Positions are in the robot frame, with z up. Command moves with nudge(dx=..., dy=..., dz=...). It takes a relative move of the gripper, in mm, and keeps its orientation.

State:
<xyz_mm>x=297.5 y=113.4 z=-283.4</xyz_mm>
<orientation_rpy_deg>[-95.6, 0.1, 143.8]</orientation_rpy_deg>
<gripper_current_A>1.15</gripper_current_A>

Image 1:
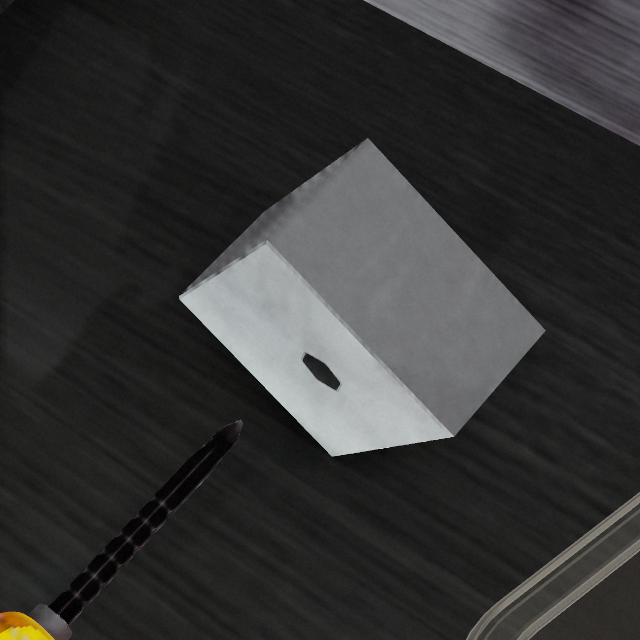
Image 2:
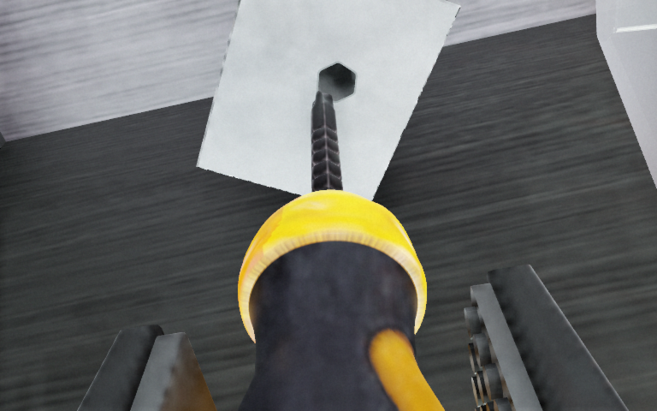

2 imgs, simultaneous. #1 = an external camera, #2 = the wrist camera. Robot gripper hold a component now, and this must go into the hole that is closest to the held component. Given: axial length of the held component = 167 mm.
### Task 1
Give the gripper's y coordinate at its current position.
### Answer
113.4
